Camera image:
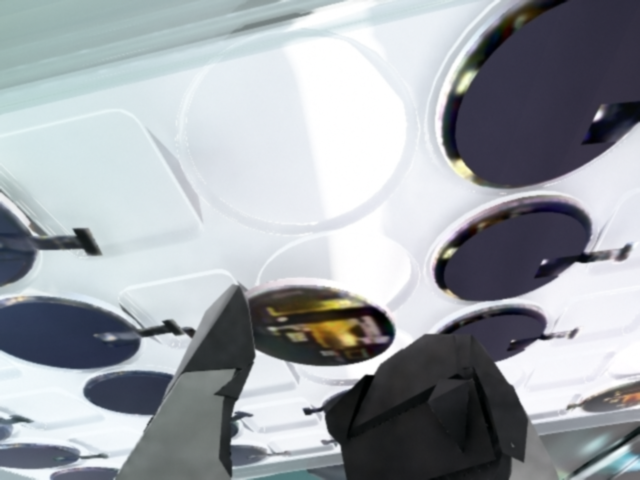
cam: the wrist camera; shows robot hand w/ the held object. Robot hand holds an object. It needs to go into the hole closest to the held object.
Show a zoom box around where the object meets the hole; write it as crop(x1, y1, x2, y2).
crop(100, 130, 450, 480)
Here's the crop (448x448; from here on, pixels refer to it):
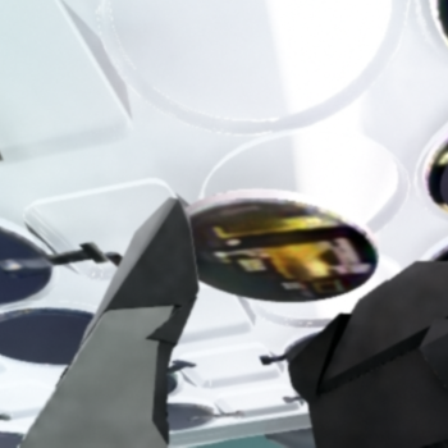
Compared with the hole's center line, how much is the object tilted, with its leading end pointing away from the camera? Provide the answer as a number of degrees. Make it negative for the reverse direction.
-1
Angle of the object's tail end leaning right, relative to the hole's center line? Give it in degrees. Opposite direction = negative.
-10
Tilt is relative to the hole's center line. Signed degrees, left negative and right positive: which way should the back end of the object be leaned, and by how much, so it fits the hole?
+10°
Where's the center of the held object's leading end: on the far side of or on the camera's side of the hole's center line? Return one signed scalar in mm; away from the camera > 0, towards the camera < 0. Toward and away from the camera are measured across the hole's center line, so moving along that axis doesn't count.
-1.3
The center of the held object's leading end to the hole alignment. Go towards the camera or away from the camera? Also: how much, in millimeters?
1.3 mm away
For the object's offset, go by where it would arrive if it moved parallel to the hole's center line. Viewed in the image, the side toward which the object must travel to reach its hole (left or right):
Right
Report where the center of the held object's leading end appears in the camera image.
(273, 247)
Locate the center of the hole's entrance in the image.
(303, 204)
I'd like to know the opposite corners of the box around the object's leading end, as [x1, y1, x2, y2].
[171, 187, 377, 291]
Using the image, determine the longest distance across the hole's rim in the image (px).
206
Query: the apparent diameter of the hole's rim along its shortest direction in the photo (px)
119
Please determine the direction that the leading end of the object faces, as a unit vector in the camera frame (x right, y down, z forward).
[0.08, -0.76, 0.65]
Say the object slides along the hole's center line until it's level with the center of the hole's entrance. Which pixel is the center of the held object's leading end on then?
(270, 205)
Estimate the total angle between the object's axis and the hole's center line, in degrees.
10
